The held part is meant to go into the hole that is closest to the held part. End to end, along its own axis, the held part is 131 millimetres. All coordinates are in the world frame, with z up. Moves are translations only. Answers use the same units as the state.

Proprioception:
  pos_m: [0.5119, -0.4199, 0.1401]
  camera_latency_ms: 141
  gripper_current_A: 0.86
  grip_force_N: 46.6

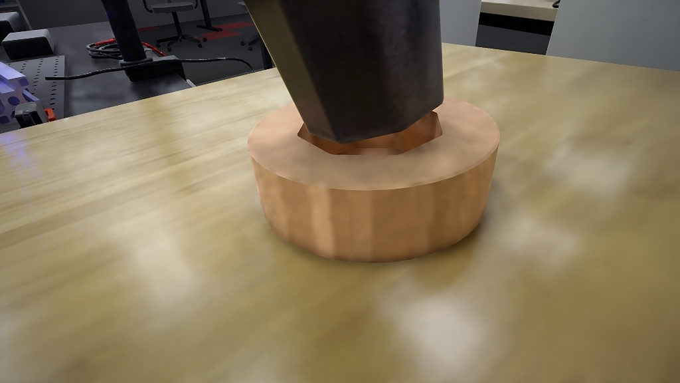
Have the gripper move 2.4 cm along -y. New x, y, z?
[0.5119, -0.4439, 0.1401]
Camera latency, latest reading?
141 ms
